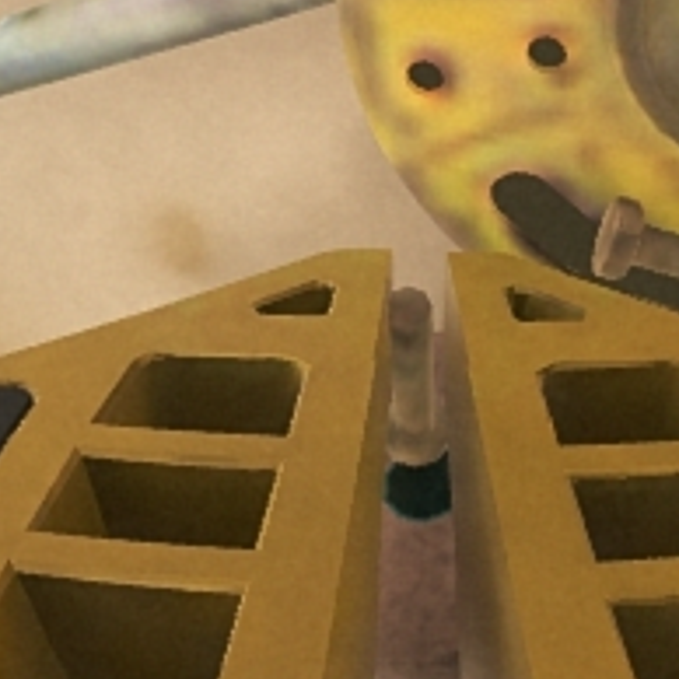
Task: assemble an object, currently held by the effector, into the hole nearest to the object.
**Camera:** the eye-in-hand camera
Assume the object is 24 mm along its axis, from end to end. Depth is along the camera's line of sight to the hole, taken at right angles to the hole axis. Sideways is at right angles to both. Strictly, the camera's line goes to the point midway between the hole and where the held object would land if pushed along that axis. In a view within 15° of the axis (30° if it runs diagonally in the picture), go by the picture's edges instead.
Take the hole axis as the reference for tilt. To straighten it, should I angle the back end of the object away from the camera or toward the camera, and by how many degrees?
Away from the camera, 11 degrees
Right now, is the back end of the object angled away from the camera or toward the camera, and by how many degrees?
Toward the camera, 11 degrees
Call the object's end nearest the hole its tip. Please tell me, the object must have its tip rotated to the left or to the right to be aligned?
To the right.
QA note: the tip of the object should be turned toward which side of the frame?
Right
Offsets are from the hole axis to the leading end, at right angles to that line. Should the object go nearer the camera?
Yes
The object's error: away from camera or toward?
Away from the camera.
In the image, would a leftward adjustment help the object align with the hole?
Yes
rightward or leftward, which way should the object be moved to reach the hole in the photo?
leftward
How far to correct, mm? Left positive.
2 mm
